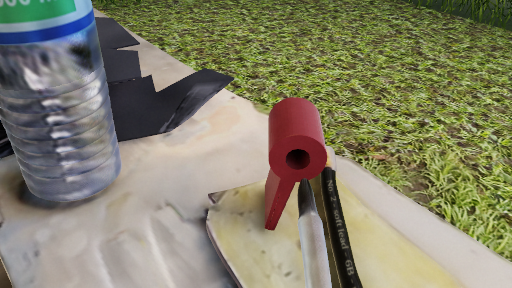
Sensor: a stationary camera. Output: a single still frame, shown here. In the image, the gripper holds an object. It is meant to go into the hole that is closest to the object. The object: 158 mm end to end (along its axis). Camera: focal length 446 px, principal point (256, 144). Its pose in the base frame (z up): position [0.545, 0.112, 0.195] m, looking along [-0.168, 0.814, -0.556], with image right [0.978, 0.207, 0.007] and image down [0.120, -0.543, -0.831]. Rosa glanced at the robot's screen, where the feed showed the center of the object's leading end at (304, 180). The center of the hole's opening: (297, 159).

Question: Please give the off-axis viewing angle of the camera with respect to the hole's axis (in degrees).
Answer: 35.9
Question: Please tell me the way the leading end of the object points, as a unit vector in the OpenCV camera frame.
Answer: [-0.01, -0.68, 0.73]
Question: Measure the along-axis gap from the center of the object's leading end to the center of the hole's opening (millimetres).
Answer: 19
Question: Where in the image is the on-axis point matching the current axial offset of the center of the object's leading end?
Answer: (300, 183)
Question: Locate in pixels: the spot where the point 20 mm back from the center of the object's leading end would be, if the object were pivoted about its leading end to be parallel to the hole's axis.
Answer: (307, 210)
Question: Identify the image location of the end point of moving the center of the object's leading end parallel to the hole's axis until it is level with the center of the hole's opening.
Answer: (301, 156)
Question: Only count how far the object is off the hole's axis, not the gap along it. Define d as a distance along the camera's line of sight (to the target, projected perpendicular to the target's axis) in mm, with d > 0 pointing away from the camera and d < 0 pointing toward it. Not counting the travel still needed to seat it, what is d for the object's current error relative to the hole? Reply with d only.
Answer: -2
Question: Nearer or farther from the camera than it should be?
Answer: nearer
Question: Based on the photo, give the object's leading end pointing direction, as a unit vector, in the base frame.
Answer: [-0.21, 0.96, 0.16]
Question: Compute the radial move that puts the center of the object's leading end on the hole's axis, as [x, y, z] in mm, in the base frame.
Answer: [-1.8, -0.3, -2.0]
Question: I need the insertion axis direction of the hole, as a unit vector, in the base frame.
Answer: [-0.19, 0.98, 0.00]
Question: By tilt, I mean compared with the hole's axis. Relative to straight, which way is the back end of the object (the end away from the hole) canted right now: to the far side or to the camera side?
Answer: Far side
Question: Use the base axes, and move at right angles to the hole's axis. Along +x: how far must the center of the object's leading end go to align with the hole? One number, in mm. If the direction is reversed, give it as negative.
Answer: -2
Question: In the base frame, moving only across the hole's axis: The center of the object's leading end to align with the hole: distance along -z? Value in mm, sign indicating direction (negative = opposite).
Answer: 2
